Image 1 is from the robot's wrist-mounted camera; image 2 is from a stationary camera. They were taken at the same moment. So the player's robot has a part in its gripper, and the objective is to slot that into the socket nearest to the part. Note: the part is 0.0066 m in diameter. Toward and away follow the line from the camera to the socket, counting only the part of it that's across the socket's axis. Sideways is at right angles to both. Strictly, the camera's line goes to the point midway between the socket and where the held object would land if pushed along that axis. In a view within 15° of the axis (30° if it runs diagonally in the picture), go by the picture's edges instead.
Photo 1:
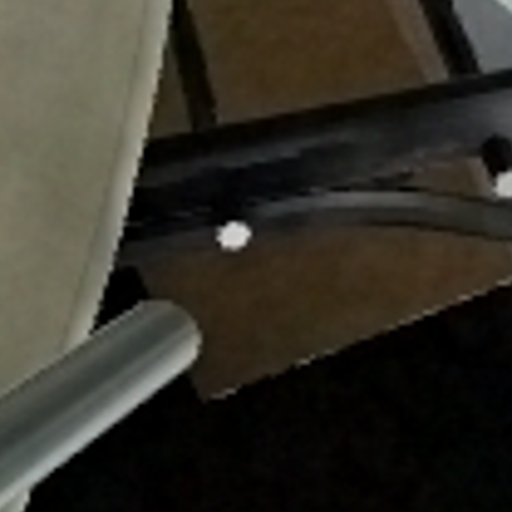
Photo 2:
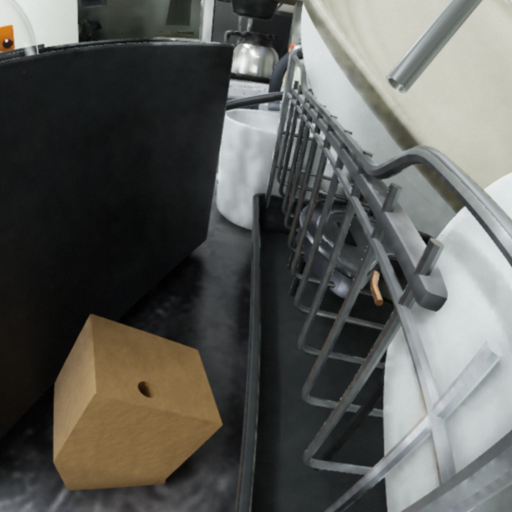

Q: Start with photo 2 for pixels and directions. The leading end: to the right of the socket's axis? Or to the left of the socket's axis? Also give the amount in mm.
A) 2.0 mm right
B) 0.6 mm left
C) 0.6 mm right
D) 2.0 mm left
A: A
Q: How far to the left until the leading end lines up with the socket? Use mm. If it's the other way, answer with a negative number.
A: 2.0
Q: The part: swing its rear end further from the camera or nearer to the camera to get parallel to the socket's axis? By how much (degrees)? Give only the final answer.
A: 2° nearer
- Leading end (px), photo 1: (159,338)
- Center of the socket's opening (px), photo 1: (389,157)
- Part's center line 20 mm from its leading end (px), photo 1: (91,386)
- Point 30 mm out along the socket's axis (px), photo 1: (351,194)
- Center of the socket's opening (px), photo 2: (147,389)
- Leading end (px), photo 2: (395,84)
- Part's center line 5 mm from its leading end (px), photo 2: (405,73)
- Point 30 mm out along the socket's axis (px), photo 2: (194,327)
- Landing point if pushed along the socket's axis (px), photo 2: (153,390)
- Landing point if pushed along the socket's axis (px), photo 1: (376,139)
